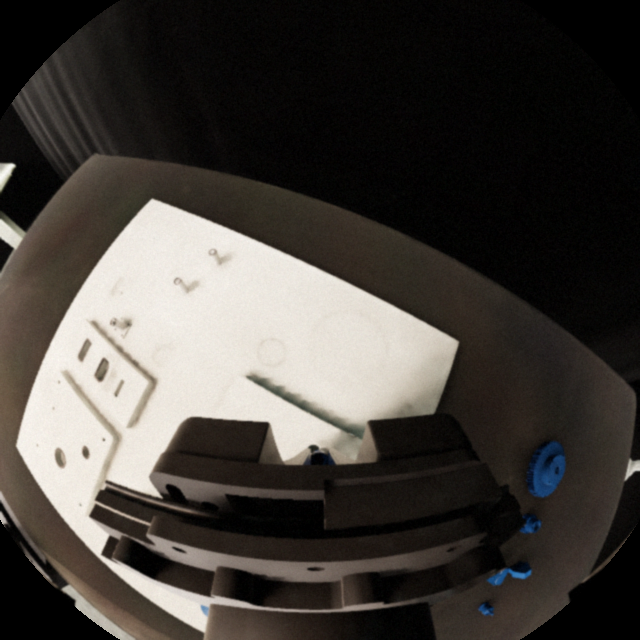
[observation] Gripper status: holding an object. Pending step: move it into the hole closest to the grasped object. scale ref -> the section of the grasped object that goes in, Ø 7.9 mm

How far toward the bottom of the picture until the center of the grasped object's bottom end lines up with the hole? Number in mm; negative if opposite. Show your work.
Leading end at [318, 454], hole at [313, 450]
Gap along the axis ≈ 0.1 mm
Pushed straight in, it lands at [318, 454]
Its miss has a component of 4.2 px toward the bottom of the picture
Scale that way ≈ 1.36 px/mm
Offset = 4.2 / 1.36 = 3.1 mm
=> -3.1
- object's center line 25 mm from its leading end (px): [319, 461]
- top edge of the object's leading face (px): [318, 449]
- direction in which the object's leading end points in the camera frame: [-0.04, 0.35, 0.94]
